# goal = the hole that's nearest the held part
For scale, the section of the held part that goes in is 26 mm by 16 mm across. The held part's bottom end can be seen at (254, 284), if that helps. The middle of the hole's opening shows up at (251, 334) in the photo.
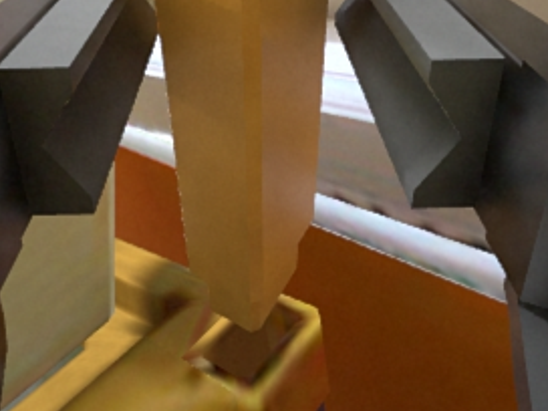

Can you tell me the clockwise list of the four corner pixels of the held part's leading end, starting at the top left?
(252, 241), (299, 262), (256, 334), (205, 307)
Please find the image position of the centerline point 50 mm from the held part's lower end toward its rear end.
(251, 154)
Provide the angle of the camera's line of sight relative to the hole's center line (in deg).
49 degrees
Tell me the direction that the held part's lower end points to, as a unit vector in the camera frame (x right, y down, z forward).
[0.03, 0.82, 0.57]
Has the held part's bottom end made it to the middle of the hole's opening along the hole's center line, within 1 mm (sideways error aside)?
No
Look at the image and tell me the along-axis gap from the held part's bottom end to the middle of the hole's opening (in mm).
12.2 mm
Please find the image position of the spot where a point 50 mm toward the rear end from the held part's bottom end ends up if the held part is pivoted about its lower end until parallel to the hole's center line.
(226, 123)
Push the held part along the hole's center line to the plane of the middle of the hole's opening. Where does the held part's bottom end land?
(260, 319)
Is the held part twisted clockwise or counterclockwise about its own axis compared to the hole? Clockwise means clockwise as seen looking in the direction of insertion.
Counterclockwise
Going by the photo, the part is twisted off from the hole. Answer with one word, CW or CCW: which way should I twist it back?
CW
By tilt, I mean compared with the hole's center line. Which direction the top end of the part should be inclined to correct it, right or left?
It should be inclined to the left.
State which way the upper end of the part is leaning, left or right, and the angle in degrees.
Right, 5 degrees
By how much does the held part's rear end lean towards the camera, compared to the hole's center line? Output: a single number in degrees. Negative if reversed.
18
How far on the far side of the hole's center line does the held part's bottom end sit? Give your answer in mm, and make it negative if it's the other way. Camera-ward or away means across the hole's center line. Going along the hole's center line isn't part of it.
5.4
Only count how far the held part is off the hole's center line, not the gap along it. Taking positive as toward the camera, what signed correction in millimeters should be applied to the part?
+5.4 mm
